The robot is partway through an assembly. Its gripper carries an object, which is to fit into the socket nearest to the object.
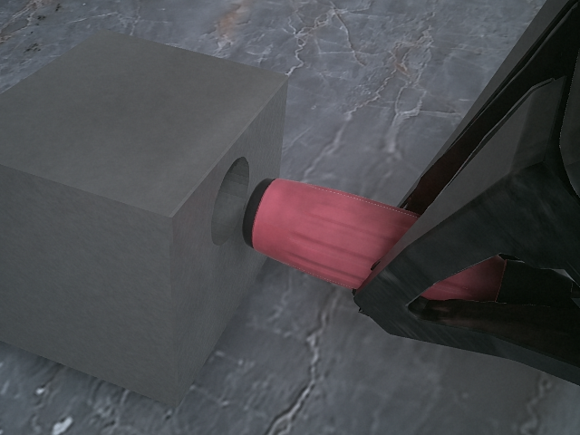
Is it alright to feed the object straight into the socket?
Yes. It's lined up and straight, so slide it straight in.
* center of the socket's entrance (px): [231, 201]
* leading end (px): [251, 209]
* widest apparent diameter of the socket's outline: 93 px
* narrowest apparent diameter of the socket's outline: 28 px
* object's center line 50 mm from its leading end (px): [441, 270]
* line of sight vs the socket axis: 72°
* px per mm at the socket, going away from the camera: 1.2
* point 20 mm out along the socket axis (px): [303, 223]
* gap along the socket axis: 6 mm
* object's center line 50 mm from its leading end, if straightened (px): [442, 266]
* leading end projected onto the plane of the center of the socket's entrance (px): [230, 203]
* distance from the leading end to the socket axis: 0 mm
